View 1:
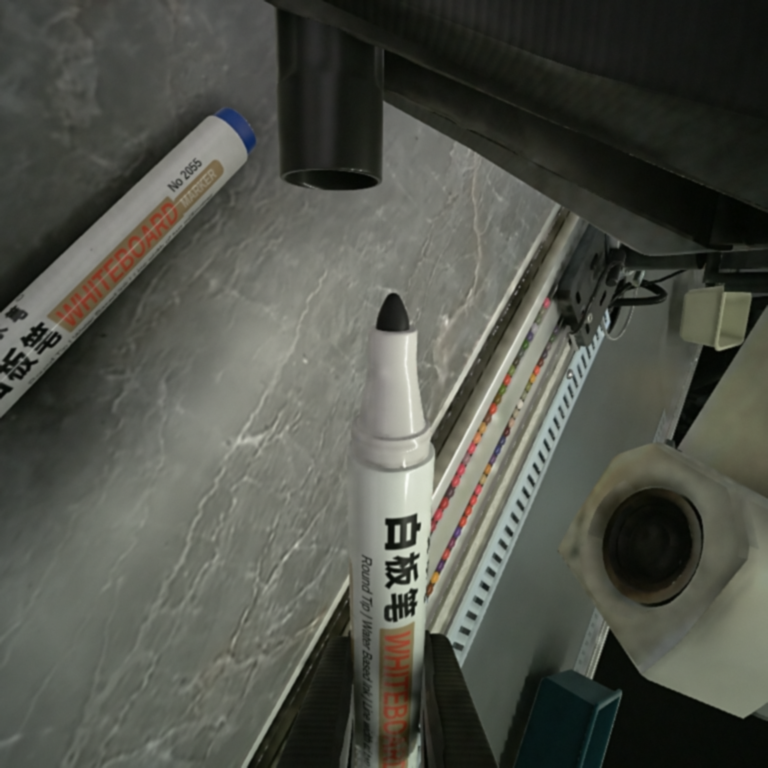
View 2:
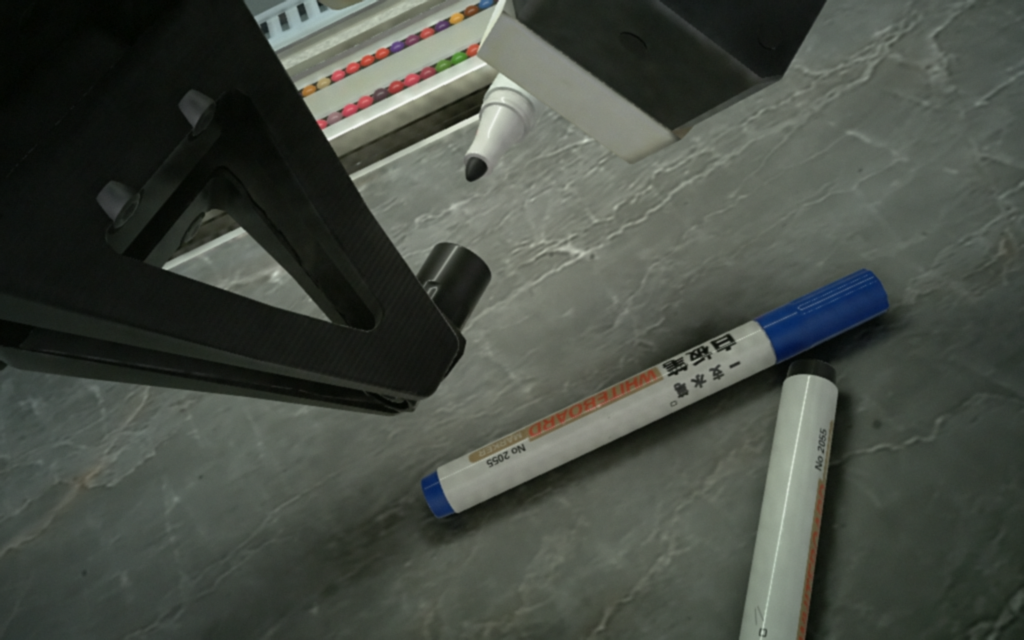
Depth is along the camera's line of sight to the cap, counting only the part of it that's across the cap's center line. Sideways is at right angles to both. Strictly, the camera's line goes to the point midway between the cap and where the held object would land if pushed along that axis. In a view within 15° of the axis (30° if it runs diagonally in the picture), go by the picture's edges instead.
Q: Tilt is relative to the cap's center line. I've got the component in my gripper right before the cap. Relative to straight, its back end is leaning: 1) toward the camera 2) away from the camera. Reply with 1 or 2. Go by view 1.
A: 2

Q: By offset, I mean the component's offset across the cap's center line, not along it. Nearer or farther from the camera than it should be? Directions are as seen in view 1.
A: nearer

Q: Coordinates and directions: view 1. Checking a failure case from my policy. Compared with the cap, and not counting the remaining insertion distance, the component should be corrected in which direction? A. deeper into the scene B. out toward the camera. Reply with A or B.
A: A

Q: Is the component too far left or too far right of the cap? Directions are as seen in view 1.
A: right
